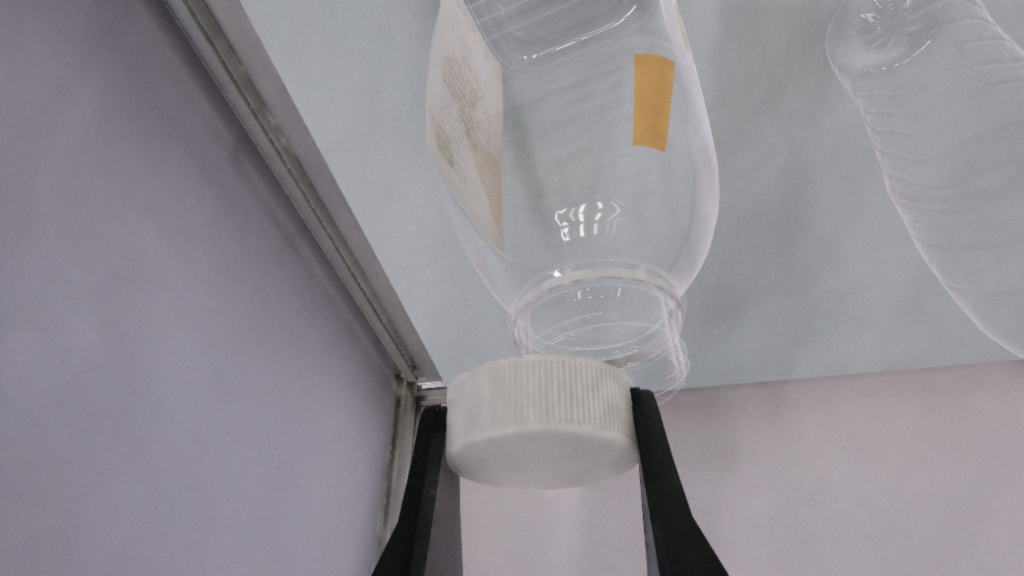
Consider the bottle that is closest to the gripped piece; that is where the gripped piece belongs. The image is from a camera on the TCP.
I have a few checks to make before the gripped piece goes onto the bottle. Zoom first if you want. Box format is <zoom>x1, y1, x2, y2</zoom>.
<zoom>260, 46, 790, 576</zoom>
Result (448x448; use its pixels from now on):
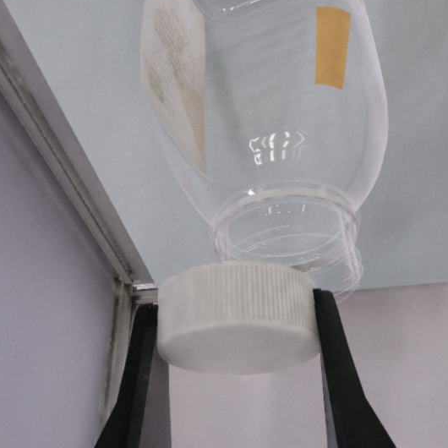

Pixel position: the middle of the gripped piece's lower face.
(237,296)

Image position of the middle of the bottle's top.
(290,286)

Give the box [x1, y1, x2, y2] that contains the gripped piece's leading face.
[158, 259, 316, 324]

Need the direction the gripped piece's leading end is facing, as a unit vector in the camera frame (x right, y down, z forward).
[-0.01, -0.83, 0.56]

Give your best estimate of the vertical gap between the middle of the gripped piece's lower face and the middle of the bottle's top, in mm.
2.2 mm

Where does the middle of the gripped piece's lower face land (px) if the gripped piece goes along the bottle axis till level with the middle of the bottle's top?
(236,288)

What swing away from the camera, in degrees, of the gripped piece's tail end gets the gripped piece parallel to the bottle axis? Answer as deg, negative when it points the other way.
-3

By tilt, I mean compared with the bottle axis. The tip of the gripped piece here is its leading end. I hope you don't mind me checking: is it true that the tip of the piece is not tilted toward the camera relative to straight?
No

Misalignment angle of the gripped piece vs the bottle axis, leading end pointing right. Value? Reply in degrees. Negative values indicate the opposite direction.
+1

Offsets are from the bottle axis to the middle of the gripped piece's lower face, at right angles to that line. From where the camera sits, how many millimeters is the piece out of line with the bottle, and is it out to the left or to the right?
14.8 mm, to the left

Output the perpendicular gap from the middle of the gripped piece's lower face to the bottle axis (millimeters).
14.8 mm
